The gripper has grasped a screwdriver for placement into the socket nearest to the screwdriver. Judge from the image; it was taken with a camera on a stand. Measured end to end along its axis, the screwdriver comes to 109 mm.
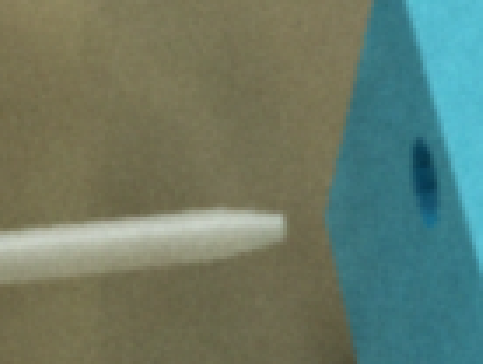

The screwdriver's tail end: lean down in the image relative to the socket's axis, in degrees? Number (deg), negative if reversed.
-2.1
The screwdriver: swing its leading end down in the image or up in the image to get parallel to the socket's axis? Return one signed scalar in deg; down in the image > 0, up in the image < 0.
-2.1
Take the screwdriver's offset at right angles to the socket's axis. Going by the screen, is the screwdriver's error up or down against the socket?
The error is down on the screen.
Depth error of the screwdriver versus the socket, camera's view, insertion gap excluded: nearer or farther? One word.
farther
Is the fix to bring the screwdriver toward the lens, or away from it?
Toward the lens, 2.4 mm.
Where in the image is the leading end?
(284, 226)
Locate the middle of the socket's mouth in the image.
(425, 182)
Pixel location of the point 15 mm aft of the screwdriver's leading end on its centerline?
(127, 244)
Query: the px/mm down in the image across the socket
10.3
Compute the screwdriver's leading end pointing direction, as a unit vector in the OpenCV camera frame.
[0.98, -0.09, 0.16]
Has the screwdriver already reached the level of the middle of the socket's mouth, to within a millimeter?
no
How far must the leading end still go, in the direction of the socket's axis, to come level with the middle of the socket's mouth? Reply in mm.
13.9 mm
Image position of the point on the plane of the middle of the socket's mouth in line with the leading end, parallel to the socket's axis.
(422, 206)
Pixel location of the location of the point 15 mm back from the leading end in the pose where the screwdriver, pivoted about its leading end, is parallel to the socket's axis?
(128, 249)
